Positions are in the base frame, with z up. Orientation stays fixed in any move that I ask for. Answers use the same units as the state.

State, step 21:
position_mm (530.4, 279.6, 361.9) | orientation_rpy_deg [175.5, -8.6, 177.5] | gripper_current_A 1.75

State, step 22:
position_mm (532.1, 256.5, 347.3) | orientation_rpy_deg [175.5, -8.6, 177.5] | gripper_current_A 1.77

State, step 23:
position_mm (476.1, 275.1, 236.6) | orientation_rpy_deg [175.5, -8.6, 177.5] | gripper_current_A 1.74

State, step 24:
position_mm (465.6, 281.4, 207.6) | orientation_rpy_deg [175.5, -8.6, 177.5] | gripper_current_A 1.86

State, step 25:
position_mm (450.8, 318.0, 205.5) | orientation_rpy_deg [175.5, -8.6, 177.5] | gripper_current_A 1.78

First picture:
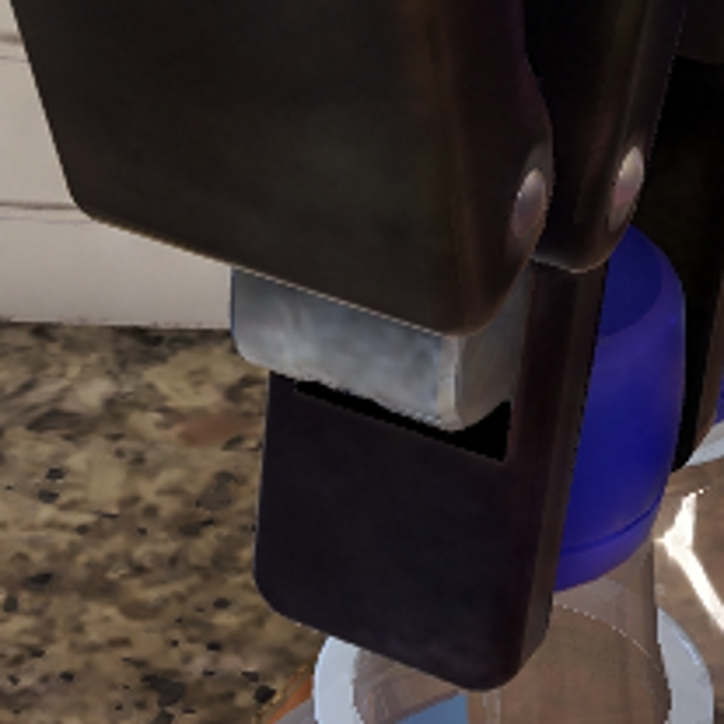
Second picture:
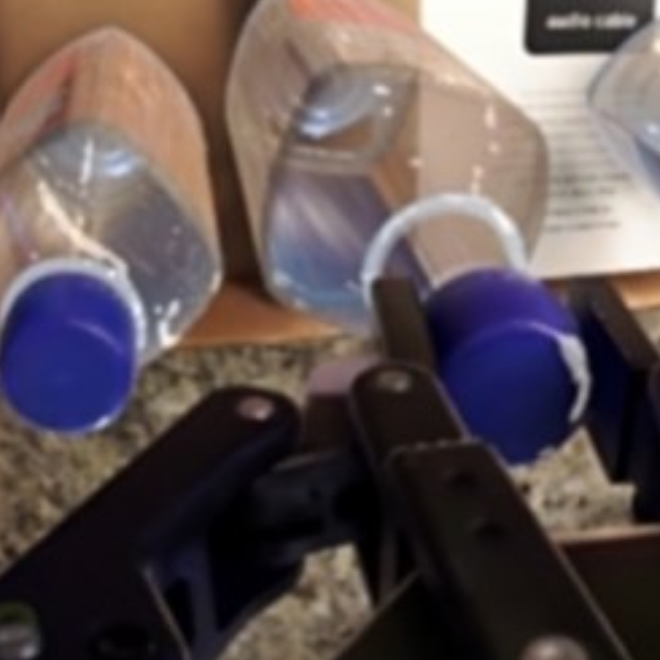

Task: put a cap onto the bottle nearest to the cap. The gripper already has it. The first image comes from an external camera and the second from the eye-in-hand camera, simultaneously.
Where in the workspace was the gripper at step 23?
(476.1, 275.1, 236.6)
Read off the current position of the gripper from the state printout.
(450.8, 318.0, 205.5)
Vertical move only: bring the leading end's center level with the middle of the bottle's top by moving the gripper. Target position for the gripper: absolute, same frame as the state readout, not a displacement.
(450.8, 318.0, 201.0)
